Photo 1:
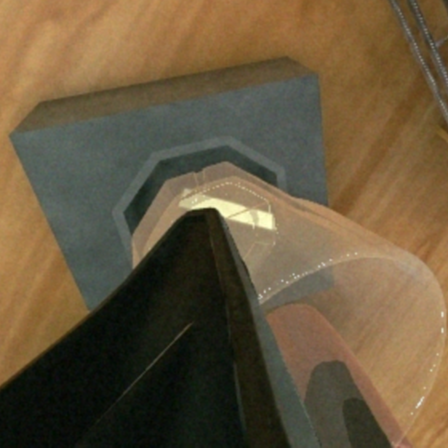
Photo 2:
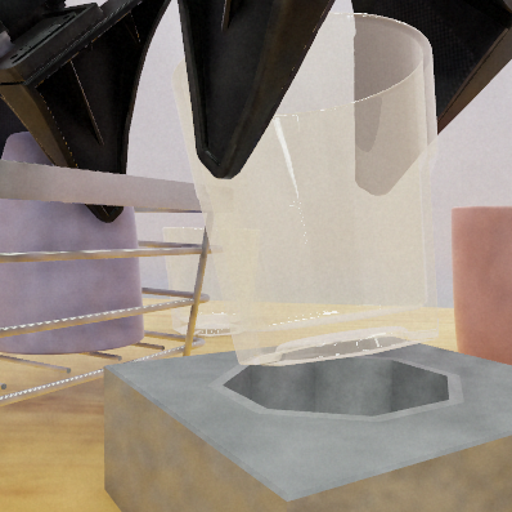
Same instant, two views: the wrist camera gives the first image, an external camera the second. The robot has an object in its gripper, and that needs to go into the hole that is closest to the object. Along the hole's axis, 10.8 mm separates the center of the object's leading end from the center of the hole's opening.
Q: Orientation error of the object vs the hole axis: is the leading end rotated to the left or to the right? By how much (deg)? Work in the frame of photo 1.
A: Left, 10.8 degrees
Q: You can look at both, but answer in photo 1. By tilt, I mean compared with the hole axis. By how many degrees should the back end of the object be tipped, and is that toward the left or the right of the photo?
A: 10.8°, toward the left.
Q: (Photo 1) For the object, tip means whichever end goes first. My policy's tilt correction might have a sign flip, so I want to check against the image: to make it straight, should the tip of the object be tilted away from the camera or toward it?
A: The tip should be tilted toward the camera.
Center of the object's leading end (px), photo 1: (211,232)
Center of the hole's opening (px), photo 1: (209,218)
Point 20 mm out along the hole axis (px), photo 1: (215,244)
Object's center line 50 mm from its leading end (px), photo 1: (257,302)
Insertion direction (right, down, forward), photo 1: [-0.30, -0.37, 0.88]
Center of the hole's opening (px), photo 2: (340,380)
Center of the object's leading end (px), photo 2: (342,347)
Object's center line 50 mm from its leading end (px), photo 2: (321,195)
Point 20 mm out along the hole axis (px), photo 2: (341,319)
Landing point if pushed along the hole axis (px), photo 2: (342,380)
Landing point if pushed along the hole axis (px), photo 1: (208,219)
